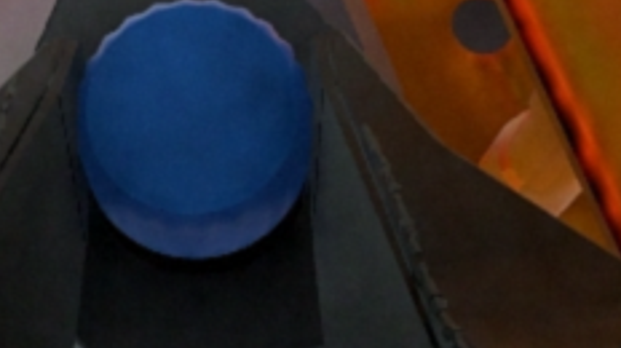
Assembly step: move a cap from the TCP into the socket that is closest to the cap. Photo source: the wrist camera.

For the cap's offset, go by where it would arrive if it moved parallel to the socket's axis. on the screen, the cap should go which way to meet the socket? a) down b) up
b
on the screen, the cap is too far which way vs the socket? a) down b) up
a
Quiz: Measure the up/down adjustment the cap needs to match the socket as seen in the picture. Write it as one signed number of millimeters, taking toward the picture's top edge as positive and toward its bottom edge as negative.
+1 mm
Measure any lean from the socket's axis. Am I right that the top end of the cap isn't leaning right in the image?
Yes
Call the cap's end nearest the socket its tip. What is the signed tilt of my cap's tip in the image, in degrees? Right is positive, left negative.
3°
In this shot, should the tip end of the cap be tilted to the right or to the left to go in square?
It should be tilted to the left.
